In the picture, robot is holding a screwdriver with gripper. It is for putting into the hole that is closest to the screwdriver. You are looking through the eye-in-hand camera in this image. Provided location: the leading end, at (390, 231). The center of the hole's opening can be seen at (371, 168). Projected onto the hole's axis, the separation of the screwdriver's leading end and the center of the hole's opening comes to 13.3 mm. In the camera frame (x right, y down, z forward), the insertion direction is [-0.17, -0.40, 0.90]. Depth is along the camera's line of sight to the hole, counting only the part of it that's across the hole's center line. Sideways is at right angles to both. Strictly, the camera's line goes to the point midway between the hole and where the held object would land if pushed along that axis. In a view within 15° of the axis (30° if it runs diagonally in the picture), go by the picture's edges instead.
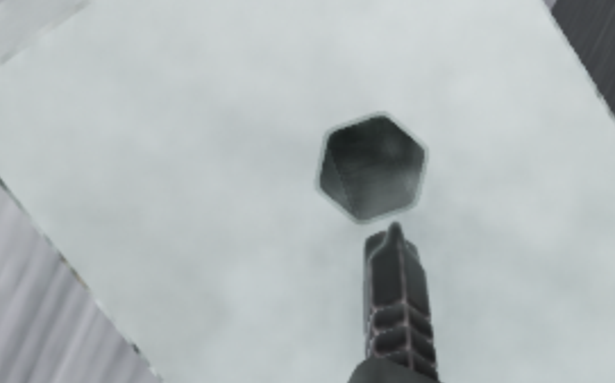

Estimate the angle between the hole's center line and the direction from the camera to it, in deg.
18.0°
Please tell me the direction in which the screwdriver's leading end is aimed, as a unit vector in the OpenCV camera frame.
[-0.07, -0.41, 0.91]
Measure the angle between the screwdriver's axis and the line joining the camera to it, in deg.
19.4°
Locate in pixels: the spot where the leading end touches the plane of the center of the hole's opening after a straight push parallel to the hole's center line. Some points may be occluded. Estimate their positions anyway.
(373, 191)
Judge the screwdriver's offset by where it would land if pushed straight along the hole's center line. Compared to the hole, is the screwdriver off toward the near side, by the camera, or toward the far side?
Toward the far side, 2.4 mm.
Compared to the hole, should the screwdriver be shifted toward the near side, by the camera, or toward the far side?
Toward the near side, 2.4 mm.
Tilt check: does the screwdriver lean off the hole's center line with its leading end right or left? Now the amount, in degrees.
right, 5.6°
